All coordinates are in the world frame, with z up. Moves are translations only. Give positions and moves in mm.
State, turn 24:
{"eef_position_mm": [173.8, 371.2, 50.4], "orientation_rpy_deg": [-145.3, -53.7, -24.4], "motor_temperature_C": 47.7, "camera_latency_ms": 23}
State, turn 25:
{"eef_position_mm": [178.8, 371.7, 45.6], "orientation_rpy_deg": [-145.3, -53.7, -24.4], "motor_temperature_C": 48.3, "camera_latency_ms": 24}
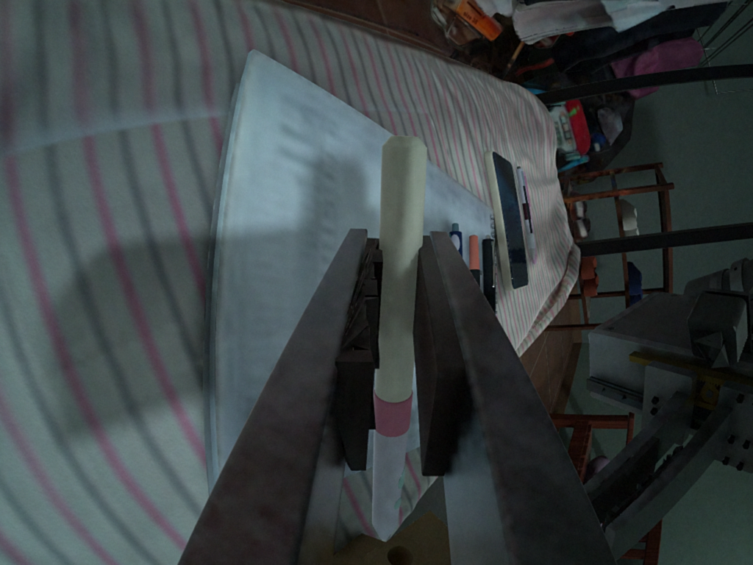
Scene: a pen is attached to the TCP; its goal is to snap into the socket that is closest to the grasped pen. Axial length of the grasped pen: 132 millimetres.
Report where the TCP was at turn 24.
[173.8, 371.2, 50.4]

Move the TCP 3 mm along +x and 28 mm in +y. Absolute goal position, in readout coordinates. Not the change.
[181.8, 399.7, 45.6]
